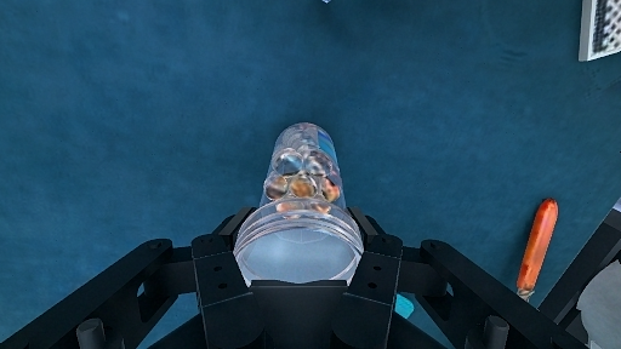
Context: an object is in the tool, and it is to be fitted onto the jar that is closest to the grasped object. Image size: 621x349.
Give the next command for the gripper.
Swing the object's tail end 9° towards the camera, pivoting on its leading end. Shift the object 0.2 cm right. Then slide it straight on.
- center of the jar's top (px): x=303, y=208
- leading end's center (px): x=299, y=246
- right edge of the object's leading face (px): x=360, y=245
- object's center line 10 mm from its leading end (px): x=299, y=264
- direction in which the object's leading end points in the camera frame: [-0.04, -0.51, 0.86]
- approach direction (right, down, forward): [-0.04, -0.37, 0.93]
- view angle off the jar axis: 29°
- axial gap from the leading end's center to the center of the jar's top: 3.4 cm
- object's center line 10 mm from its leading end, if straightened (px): x=299, y=261
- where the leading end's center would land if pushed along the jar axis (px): x=299, y=209
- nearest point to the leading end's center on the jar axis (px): x=304, y=245
